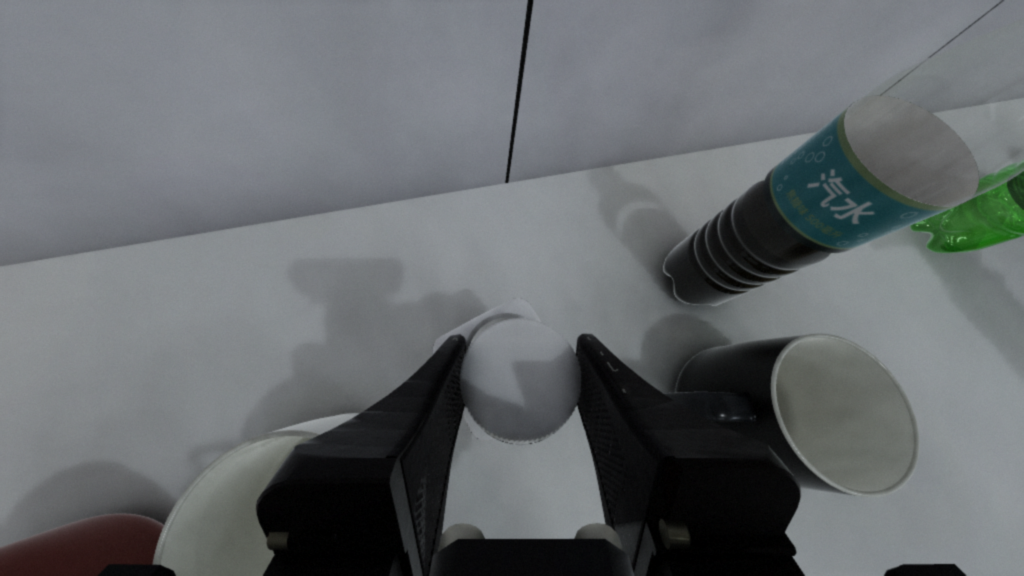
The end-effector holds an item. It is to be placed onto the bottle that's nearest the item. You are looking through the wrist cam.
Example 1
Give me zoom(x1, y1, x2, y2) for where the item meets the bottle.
zoom(330, 240, 640, 550)
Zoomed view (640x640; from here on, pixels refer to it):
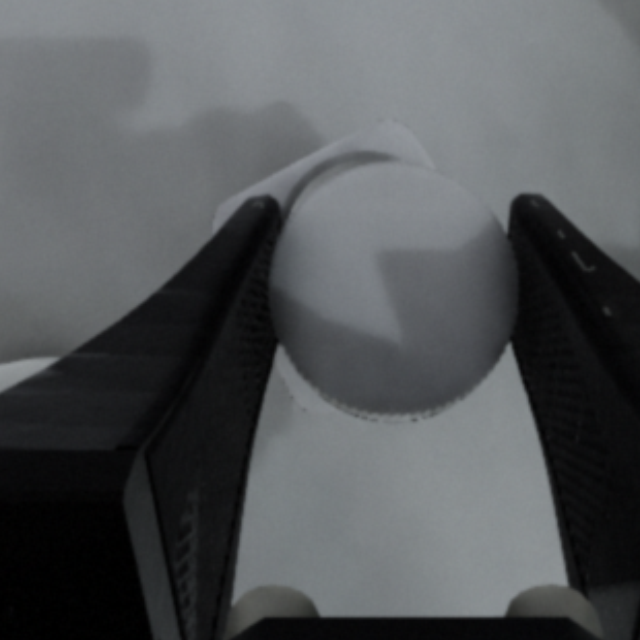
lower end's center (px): (392, 297)
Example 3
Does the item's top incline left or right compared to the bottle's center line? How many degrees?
6° left
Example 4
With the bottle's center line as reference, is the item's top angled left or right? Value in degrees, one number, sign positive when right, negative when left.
-6
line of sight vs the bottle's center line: 9°
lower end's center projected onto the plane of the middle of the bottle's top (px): (386, 300)
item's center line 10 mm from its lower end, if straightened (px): (399, 293)
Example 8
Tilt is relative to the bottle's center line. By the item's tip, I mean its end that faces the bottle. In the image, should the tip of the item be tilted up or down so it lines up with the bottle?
up
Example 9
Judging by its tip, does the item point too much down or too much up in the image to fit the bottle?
down
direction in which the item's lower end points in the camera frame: [0.01, 0.47, 0.88]
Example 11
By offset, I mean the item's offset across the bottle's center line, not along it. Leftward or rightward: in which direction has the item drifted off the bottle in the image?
Rightward
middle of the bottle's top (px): (367, 238)
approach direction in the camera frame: [-0.10, 0.34, 0.94]
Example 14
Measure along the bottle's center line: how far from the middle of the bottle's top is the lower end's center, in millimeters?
Hard to tell when looking along the axis: probably 6 to 21 mm. A side view would help.
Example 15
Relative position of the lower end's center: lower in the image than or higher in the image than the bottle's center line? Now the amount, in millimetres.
12.0 mm lower
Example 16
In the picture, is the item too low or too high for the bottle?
It's too low in the picture.
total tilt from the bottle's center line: 10°
